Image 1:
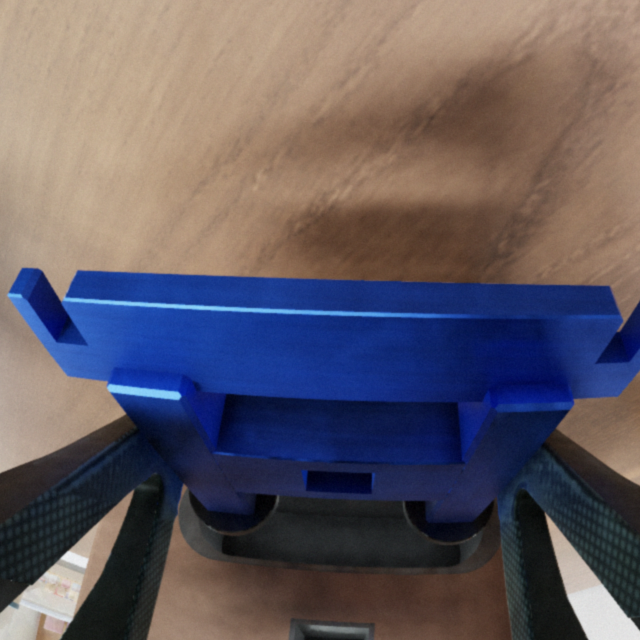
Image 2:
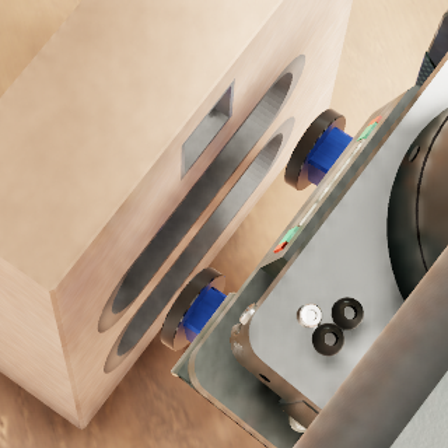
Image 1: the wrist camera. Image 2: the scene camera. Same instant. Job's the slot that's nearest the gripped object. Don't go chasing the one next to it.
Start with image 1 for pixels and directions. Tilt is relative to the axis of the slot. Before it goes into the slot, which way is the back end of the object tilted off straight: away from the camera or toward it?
The back end is tilted 5° toward the camera.
